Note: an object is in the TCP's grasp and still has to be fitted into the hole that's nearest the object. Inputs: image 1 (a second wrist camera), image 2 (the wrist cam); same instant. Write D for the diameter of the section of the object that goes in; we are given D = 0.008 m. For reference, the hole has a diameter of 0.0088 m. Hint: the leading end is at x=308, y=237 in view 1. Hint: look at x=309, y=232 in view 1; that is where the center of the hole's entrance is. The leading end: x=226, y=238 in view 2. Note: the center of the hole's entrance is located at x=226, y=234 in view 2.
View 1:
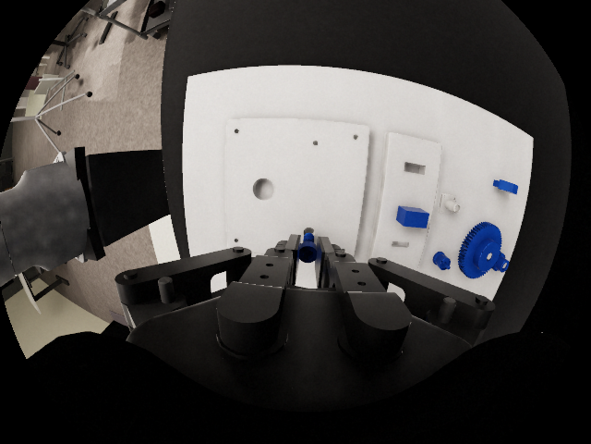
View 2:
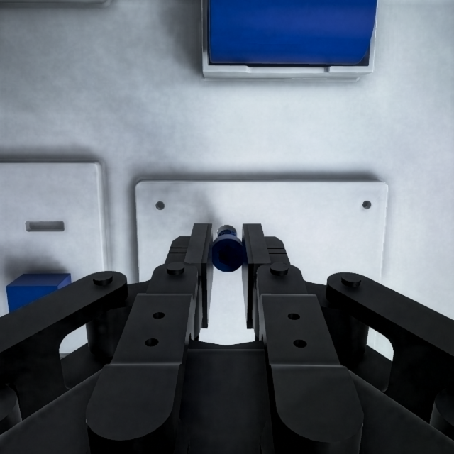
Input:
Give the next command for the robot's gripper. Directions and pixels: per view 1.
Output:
It's lined up and straight, so slide it straight in.
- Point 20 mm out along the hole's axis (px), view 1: x=308, y=242
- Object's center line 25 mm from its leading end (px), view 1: x=307, y=252
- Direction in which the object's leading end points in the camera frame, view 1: [0.08, -0.33, 0.94]
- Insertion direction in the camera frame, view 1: [0.09, -0.30, 0.95]
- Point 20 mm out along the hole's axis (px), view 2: x=227, y=246
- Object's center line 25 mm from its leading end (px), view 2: x=227, y=253
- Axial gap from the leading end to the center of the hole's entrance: 8.6 mm
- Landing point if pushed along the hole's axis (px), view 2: x=226, y=234
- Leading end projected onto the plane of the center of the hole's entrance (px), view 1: x=309, y=233
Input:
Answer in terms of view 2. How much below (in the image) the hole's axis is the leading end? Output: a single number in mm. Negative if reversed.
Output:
-0.4
